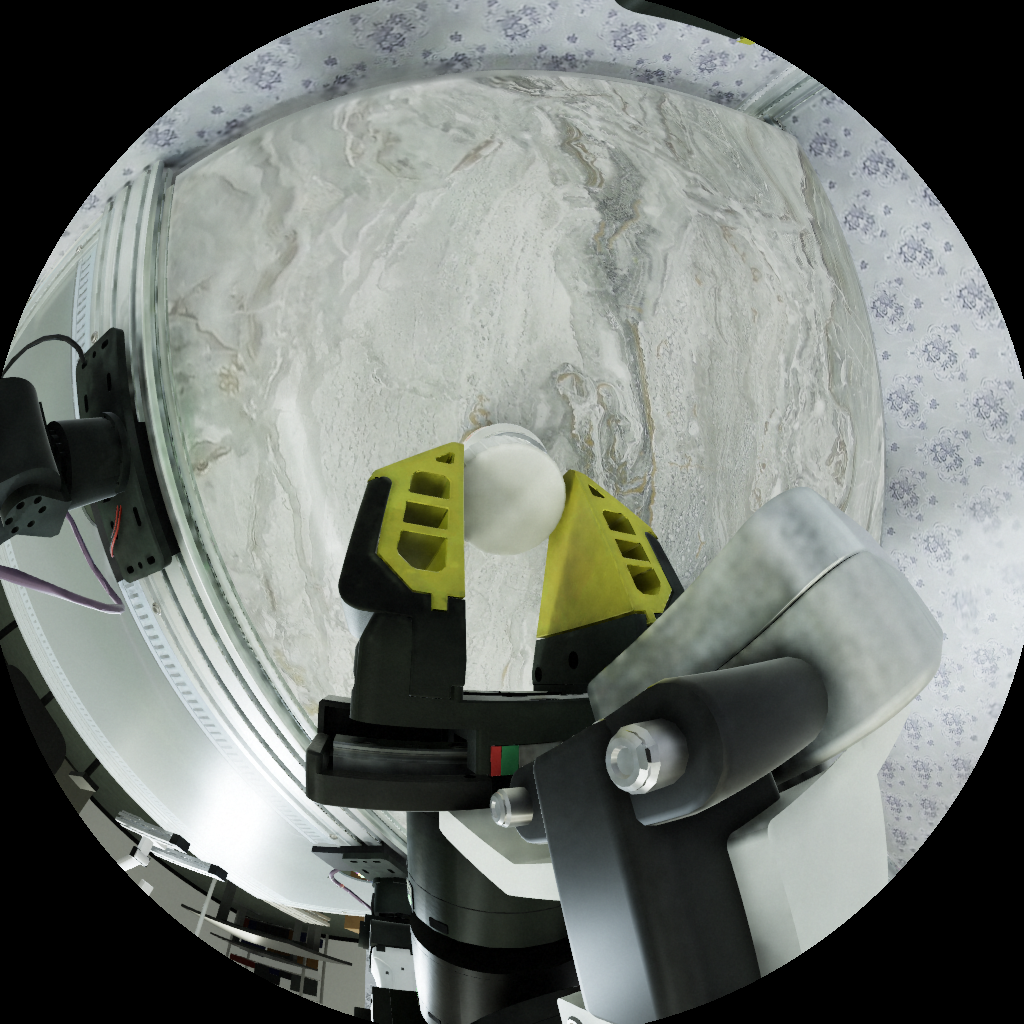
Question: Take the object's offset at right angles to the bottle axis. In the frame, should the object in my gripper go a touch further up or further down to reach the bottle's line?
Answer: up
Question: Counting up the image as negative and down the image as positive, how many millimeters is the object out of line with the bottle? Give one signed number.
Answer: +4 mm
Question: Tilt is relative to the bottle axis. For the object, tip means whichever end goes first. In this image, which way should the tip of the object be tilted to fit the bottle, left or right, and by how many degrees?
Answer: Right, 7.3 degrees
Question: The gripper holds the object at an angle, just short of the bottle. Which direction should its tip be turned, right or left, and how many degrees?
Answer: Right, 7.3 degrees
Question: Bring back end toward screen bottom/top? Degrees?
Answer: Toward screen top, 7.4°
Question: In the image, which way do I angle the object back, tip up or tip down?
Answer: Tip down
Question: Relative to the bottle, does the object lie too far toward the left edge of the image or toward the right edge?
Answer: It lies too far toward the left edge.
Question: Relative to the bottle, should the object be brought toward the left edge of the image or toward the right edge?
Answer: It should be brought toward the right edge.
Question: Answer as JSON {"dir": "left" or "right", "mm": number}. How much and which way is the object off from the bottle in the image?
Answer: {"dir": "left", "mm": 6}
